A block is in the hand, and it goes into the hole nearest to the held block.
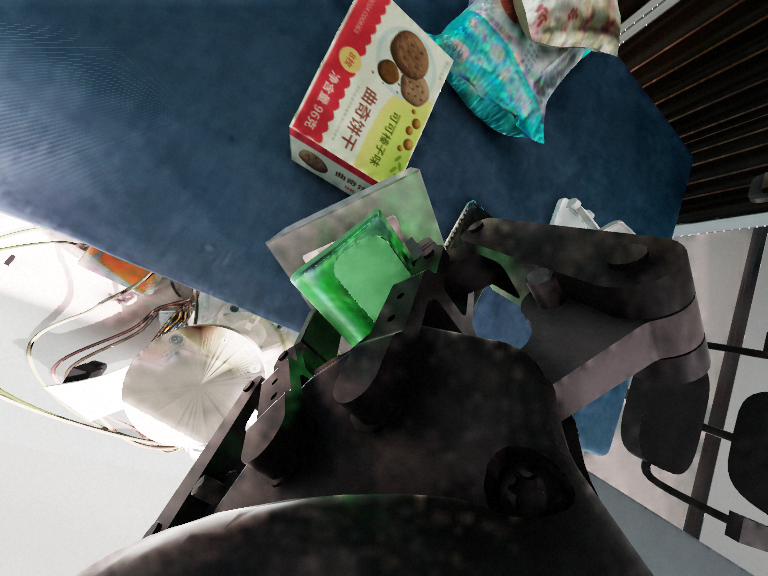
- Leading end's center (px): (370, 283)
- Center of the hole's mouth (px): (370, 282)
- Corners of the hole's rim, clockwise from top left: (301, 256), (394, 213), (432, 305), (352, 335)
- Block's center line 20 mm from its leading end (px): (368, 295)
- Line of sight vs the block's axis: 20.1 degrees
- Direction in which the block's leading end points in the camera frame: [-0.01, -0.36, 0.93]
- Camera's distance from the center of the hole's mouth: 16.7 cm
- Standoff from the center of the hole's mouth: 12.5 mm
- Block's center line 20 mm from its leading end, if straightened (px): (369, 299)
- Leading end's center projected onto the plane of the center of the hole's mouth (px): (370, 275)

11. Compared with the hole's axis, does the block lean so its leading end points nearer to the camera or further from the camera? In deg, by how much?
6.7 degrees further

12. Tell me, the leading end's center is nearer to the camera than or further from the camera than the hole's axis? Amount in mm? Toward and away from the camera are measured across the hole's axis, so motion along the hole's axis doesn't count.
5.5 mm nearer

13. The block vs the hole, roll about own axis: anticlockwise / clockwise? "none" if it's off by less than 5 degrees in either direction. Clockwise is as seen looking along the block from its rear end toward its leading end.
Anticlockwise

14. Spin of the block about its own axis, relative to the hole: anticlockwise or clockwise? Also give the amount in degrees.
12.2 degrees anticlockwise
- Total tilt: 6.8 degrees
